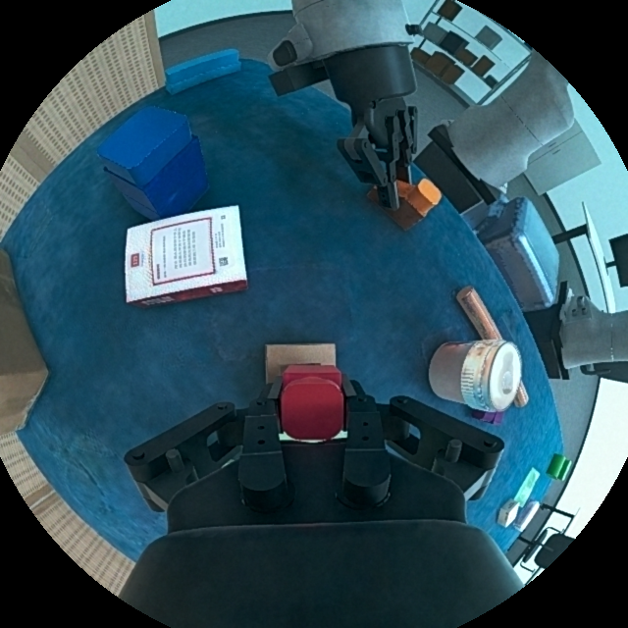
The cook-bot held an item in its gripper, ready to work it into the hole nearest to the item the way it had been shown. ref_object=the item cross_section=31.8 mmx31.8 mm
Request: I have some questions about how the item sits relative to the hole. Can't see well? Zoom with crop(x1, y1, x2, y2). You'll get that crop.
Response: crop(230, 310, 390, 470)
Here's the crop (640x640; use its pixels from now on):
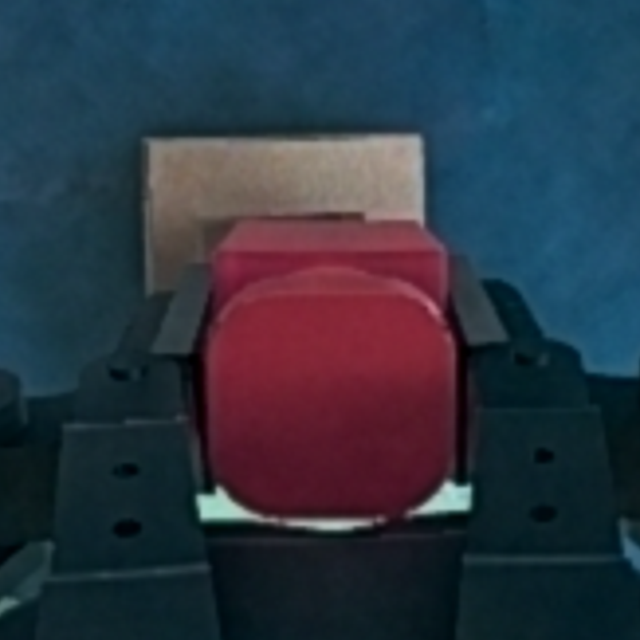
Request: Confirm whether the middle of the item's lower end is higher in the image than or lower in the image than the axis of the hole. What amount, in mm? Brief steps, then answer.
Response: Leading end at (329, 309), hole at (282, 299)
Gap along the axis ≈ 15.8 mm
Pushed straight in, it lands at (311, 294)
Its miss has a component of 4.2 px toward the top of the picture
Scale that way ≈ 5.1 px/mm
Offset = 4.2 / 5.1 = 0.8 mm
So: Higher, 0.8 mm
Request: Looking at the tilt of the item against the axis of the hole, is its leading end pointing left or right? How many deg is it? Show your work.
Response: Leading end at (329, 309)
50 mm back along its center line: (330, 390)
If it were straight, that would be at (419, 382)
The difference has a component of 86.3 px left
At about 7.8 px/mm, that's 86.3 / 7.8 = 11.1 mm
Its rear end leans asin(11.1 / 50) = 13° that way, so its leading end points right
So: Right, 13°
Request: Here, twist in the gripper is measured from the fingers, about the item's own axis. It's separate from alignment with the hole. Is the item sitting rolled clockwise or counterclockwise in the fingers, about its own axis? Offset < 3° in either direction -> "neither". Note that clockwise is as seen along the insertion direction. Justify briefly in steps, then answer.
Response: Across its leading end, its midline runs from (238, 309) to (420, 308)
Square in the fingers, that would run from (238, 312) to (420, 305)
So it's rolled about 2° clockwise
So: neither
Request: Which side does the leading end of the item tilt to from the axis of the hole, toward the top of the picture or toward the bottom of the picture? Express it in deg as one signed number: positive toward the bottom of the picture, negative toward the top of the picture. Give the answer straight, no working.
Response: -1
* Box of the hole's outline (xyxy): [194, 211, 367, 386]
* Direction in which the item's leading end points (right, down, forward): [-0.01, 0.11, 0.99]
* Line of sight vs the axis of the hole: 14°
